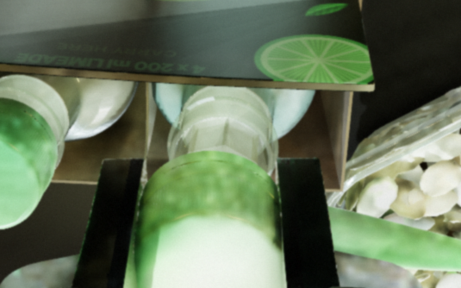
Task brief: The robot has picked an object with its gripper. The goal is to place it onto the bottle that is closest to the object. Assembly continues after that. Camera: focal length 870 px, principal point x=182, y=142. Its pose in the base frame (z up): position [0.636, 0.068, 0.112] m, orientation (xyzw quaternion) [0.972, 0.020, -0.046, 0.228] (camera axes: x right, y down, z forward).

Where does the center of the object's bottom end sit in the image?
x=210, y=212
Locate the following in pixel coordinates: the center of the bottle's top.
x=217, y=187
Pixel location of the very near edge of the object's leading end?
x=219, y=150
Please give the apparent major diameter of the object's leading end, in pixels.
144 px
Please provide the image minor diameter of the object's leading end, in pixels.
119 px
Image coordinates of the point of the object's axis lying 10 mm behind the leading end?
x=210, y=246
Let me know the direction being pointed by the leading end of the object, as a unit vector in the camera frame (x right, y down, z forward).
[0.04, -0.50, 0.86]
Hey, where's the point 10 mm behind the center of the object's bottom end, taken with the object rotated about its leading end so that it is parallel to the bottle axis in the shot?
x=206, y=243
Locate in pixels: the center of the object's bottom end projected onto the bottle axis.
x=206, y=276
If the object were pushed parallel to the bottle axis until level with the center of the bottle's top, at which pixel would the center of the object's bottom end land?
x=221, y=131
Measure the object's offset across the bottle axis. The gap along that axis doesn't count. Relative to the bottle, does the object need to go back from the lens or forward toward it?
Back from the lens, 13.4 mm.
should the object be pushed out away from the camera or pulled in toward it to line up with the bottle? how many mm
pushed out away from the camera, 13.4 mm
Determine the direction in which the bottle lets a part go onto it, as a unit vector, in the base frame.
[0.00, 0.00, -1.00]
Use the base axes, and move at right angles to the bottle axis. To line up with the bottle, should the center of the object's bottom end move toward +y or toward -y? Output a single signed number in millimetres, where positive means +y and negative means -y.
-13.5
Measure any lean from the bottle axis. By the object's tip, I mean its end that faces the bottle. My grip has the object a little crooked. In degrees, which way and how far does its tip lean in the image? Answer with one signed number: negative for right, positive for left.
4°
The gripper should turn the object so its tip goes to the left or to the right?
So the tip goes to the right.
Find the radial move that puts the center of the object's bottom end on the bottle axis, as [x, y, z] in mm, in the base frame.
[-0.4, -13.5, 0.0]
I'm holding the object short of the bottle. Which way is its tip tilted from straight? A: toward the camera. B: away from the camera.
A
